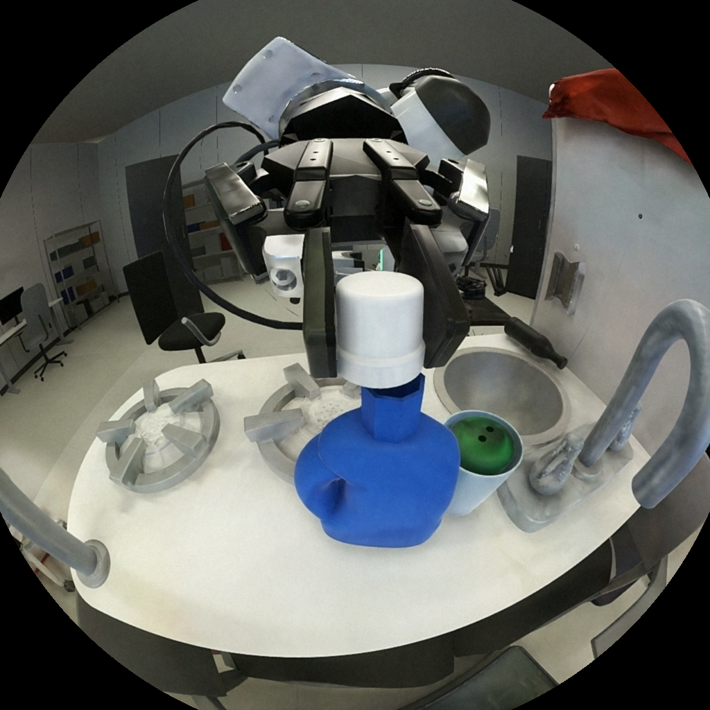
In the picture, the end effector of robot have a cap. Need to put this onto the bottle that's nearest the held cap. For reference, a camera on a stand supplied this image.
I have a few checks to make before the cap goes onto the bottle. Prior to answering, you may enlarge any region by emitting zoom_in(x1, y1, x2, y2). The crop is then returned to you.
zoom_in(280, 230, 510, 460)
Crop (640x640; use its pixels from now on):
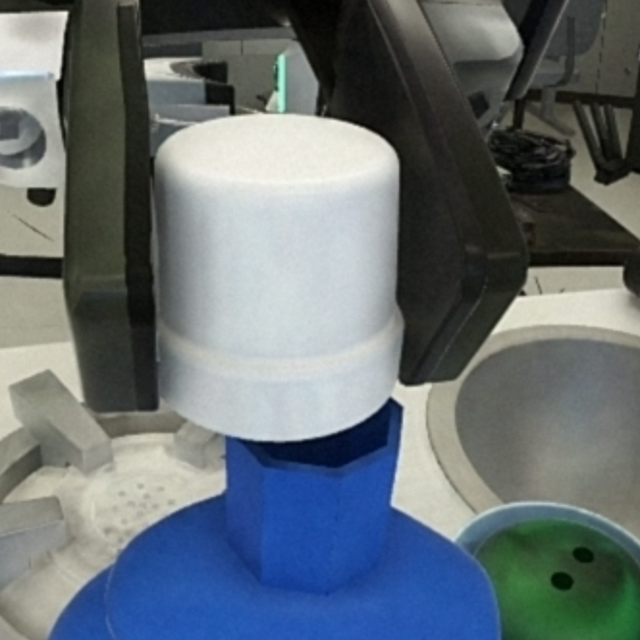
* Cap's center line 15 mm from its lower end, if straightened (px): [276, 225]
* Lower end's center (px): [274, 361]
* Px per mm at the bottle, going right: 9.1
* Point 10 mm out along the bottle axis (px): [322, 338]
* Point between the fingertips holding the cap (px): [300, 358]
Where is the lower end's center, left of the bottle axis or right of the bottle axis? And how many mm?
4.8 mm left
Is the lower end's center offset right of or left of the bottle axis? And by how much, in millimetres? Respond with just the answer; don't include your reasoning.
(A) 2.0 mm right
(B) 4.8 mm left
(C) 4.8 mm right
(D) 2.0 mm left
B
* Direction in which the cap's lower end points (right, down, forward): [0.03, 0.83, 0.55]
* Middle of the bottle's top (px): [316, 416]
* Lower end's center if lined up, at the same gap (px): [320, 355]
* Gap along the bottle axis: 7.9 mm
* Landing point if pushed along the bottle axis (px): [272, 422]
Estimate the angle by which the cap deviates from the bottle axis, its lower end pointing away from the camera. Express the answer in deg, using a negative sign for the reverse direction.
1
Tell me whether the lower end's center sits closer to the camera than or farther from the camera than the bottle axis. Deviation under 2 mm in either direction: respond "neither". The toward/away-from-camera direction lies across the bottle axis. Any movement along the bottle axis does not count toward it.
neither
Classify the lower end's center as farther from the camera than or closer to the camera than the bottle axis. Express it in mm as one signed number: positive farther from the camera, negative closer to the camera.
-1.5
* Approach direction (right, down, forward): [0.03, 0.84, 0.54]
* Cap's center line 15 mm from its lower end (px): [276, 226]
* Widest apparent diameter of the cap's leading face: 248 px
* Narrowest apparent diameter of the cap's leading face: 144 px
